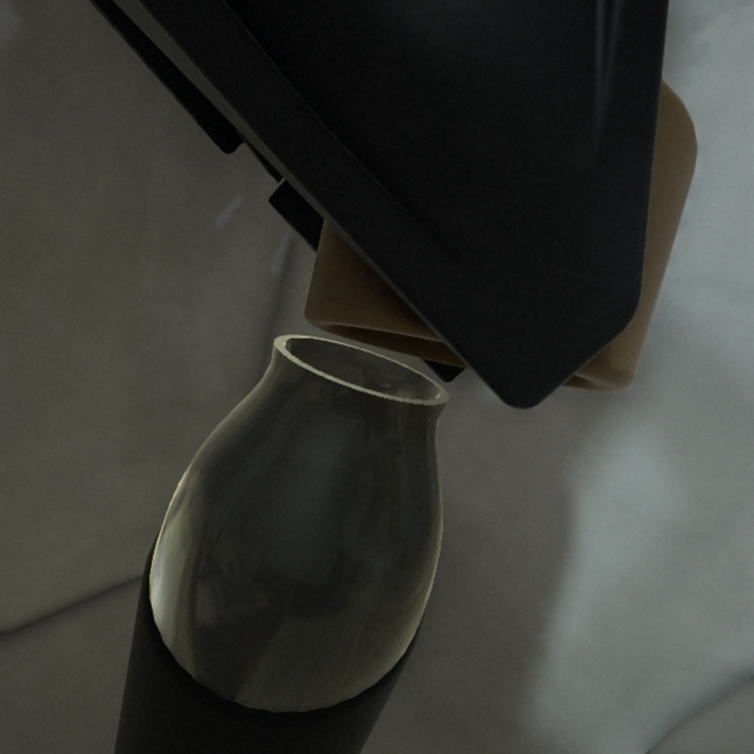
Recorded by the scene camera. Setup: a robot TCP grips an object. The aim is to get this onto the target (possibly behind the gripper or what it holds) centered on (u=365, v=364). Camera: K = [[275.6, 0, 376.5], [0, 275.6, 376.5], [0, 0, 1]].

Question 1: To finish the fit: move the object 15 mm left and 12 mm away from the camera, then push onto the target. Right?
Not yet. Swing the object's back end 7° right and 10° toward the camera, pivoting on its lower end. Then make that move, and guide it straight on.
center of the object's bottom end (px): (444, 357)
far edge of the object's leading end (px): (430, 360)
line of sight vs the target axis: 78°
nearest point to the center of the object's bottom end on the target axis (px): (377, 328)
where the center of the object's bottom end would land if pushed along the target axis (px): (426, 400)
